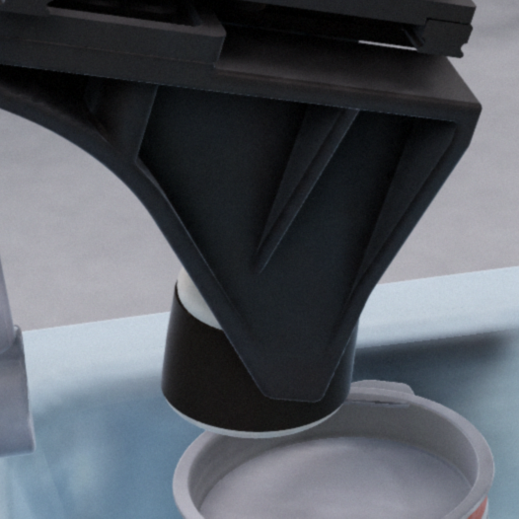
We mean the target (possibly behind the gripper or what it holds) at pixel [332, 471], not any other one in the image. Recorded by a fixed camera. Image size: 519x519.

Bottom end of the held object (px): (252, 403)
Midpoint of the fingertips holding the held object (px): (268, 356)
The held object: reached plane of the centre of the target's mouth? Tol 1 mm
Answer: No
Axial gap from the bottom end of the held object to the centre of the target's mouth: 25.7 mm
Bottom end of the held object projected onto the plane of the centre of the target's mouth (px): (263, 511)
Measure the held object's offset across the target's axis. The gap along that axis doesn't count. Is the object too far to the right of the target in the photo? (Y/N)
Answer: N
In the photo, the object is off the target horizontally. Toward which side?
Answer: The left side
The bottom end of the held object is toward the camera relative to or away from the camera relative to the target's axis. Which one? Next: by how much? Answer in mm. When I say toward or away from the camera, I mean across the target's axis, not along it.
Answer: Toward, 13.0 mm
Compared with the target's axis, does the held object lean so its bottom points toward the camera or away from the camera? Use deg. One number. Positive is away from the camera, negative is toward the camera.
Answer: 4
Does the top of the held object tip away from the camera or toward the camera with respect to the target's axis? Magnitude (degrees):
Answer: Toward, 4 degrees
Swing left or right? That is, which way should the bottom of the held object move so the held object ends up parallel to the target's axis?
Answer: Right
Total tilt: 11 degrees
